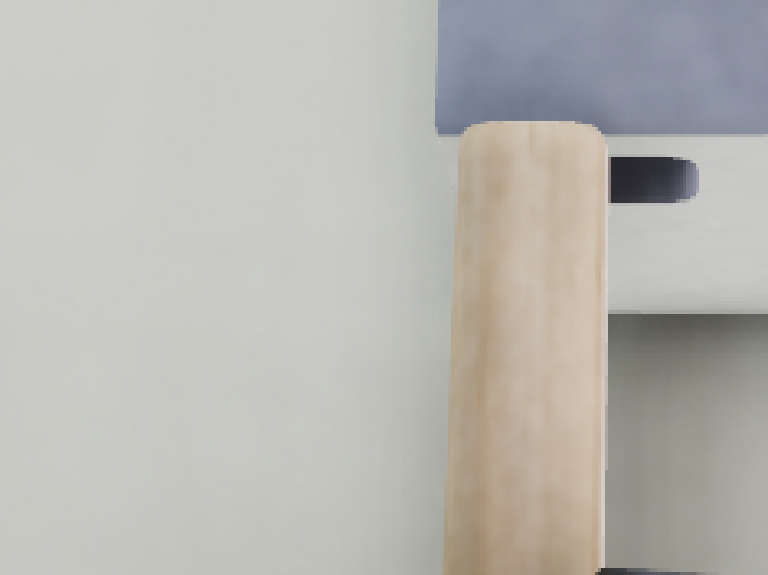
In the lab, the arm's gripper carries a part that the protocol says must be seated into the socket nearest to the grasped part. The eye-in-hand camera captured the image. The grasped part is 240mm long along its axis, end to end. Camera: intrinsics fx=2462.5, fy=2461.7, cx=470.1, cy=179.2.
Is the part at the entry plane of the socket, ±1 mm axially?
yes
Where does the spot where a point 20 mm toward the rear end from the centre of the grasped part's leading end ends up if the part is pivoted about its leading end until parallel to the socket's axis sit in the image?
(526, 532)
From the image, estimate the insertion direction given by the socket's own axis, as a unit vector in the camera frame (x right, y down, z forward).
[0.03, -0.95, 0.32]
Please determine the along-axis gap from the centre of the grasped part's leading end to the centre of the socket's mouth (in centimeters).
0.07 cm
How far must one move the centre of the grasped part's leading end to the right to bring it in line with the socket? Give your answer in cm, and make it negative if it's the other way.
0.47
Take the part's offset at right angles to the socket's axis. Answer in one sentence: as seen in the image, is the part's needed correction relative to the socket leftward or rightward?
Its needed correction is rightward.
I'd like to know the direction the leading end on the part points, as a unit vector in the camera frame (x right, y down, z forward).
[0.03, -0.93, 0.37]
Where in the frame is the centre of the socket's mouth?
(623, 180)
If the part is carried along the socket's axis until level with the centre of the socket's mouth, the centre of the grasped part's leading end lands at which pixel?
(534, 133)
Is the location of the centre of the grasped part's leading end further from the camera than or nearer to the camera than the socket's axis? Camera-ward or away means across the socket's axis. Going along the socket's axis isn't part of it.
nearer
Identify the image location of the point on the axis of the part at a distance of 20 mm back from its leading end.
(525, 527)
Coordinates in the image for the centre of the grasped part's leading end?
(534, 145)
